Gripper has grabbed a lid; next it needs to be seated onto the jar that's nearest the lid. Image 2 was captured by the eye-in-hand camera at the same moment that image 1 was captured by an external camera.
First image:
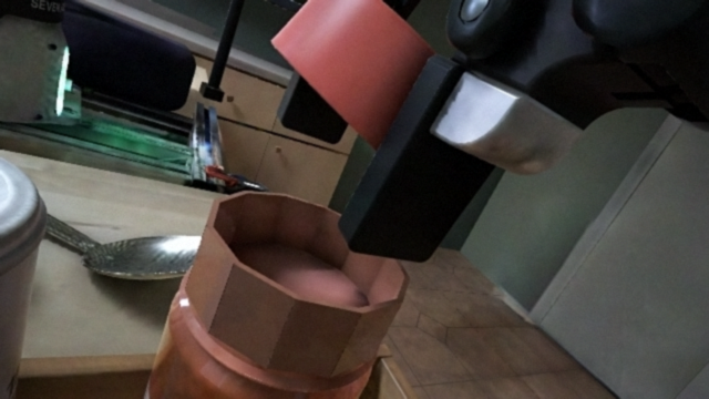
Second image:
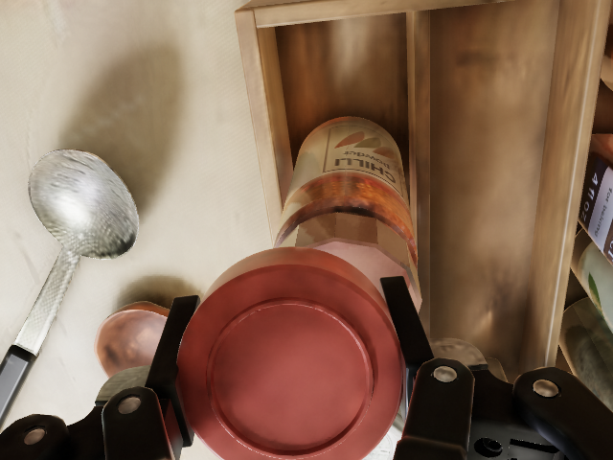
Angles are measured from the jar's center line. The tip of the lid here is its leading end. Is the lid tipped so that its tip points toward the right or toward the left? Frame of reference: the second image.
Its tip points toward the left.

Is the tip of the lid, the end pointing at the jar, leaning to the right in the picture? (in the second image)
No

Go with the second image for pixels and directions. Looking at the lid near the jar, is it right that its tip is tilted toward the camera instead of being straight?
No

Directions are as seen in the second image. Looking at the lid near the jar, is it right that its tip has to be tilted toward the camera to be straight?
Yes

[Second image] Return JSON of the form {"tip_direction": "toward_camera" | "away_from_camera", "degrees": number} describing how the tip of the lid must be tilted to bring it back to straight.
{"tip_direction": "toward_camera", "degrees": 22}

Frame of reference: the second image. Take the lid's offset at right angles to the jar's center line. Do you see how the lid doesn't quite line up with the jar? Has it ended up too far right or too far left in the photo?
It's ended up too far left.

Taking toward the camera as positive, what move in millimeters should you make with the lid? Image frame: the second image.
-3.8 mm
